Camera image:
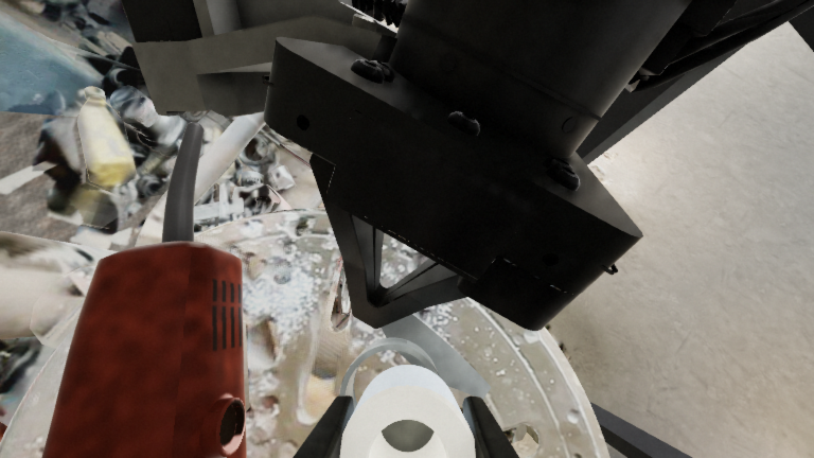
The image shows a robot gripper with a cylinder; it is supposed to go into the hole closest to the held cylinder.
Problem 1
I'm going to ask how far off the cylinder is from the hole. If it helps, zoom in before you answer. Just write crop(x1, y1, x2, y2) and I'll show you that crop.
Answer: crop(270, 228, 500, 458)
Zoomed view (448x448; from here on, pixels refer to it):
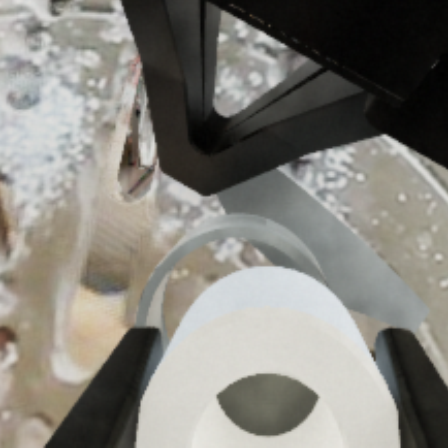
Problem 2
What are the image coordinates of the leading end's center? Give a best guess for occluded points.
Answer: (267, 370)
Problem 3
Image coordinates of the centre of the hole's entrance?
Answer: (235, 335)
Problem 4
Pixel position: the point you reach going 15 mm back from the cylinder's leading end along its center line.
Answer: (267, 405)
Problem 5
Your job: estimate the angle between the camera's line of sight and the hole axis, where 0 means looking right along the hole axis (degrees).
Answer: 16°
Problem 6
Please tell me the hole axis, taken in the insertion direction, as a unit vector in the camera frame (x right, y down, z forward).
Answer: [0.00, 0.24, 0.97]
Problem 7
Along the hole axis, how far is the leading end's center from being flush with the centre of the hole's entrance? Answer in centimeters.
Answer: 0.94 cm
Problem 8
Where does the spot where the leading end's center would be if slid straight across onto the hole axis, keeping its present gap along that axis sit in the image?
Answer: (233, 351)
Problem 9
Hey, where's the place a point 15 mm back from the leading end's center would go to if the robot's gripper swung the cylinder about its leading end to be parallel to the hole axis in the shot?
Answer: (268, 407)
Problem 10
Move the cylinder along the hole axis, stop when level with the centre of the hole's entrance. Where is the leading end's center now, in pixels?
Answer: (267, 352)
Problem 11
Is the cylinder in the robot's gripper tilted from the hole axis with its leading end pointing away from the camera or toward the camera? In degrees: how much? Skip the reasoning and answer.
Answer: Away, 1°
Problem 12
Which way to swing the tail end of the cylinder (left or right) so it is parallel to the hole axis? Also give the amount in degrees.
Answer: 0°
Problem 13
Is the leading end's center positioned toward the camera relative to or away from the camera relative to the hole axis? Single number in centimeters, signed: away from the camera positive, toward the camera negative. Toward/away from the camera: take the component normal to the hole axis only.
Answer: 0.26
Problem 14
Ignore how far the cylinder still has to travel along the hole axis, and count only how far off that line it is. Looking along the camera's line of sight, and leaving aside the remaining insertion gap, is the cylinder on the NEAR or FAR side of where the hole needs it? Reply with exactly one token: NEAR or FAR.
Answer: FAR
